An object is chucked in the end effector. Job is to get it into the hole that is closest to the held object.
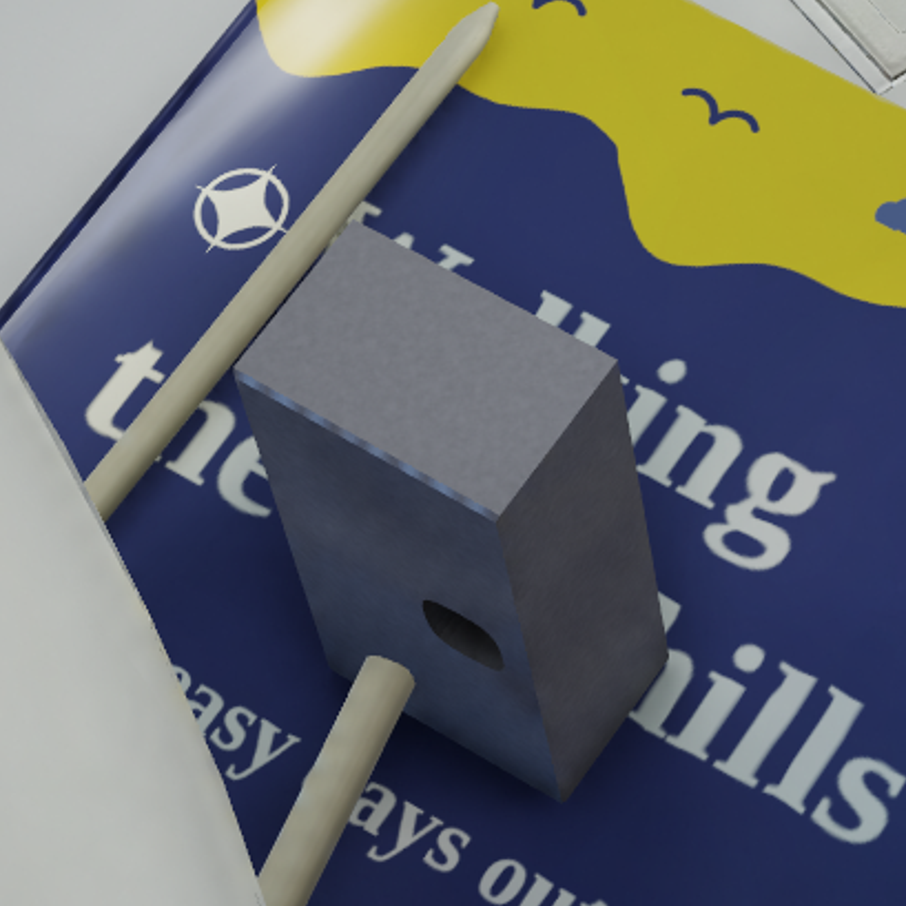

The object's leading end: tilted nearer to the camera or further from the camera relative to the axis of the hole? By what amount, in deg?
nearer, 1°
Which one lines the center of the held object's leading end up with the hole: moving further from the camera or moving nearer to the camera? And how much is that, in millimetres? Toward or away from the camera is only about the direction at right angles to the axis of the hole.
further, 2 mm
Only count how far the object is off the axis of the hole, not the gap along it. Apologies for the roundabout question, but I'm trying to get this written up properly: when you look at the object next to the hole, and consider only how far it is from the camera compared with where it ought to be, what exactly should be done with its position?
Move it farther from the camera
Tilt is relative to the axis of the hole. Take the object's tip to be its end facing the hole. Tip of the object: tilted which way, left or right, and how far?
10° to the left
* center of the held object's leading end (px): (392,668)
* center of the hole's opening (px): (463,635)
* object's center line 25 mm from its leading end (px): (286,882)
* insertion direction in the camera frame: [0.56, -0.73, 0.39]
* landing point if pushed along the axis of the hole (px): (436,609)
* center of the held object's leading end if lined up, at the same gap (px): (419,694)
